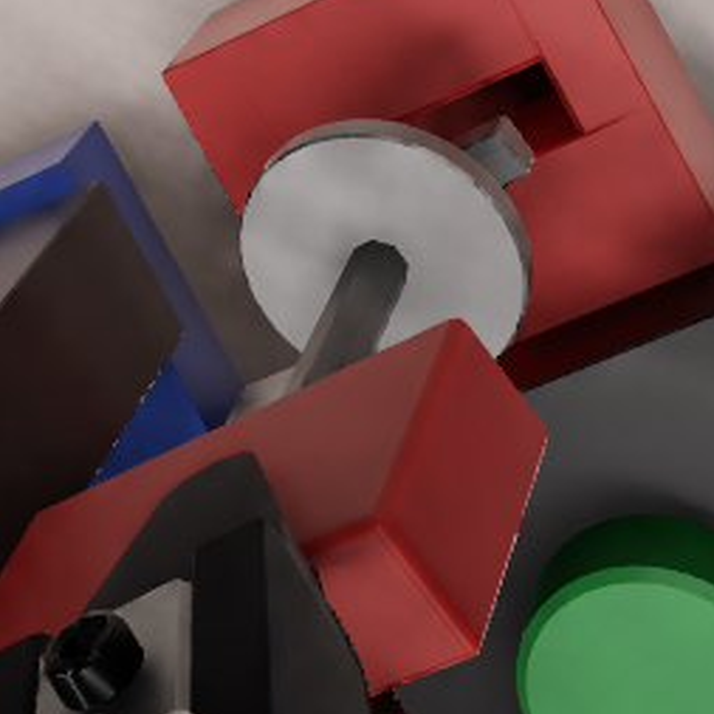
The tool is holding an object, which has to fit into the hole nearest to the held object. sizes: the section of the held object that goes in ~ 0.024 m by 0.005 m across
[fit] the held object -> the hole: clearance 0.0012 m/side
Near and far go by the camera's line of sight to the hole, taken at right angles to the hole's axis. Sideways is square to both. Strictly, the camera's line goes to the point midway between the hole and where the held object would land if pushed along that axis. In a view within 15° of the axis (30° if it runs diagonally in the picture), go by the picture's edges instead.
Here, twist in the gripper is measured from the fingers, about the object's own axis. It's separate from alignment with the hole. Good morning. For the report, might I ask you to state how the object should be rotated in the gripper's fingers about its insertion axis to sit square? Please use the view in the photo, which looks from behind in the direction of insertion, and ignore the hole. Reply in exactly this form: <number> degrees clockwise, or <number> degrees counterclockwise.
7 degrees clockwise
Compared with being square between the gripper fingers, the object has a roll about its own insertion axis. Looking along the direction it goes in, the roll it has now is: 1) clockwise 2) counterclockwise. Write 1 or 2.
2
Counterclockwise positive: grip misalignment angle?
+7°
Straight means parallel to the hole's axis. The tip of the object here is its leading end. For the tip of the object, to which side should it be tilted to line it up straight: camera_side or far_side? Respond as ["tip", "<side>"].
["tip", "far_side"]
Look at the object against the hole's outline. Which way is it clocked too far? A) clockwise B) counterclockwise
B
